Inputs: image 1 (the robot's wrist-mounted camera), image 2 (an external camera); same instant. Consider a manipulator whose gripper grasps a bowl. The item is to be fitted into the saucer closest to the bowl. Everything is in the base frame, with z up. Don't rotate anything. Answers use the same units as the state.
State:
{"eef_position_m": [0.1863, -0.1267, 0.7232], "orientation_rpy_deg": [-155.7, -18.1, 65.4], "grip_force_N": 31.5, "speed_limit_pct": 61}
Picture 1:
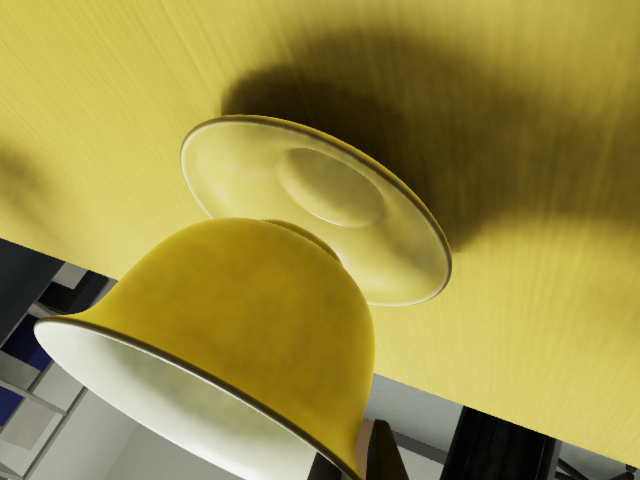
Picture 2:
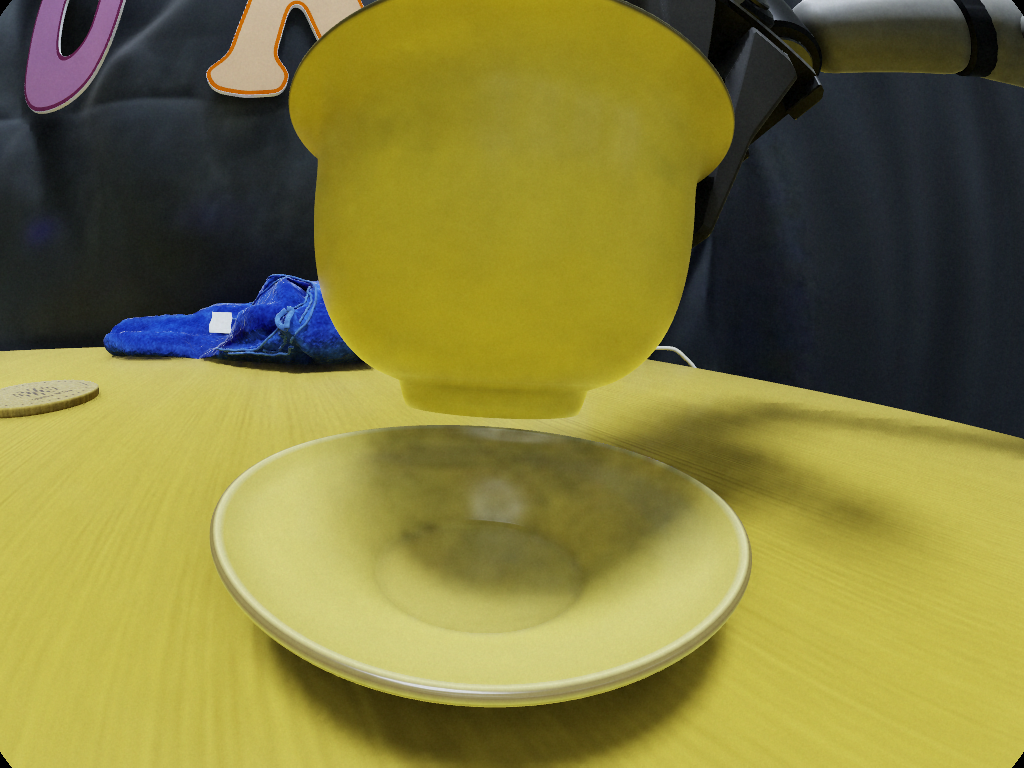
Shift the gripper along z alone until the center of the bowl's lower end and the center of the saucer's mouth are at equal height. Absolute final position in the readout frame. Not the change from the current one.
[0.1863, -0.1267, 0.7093]
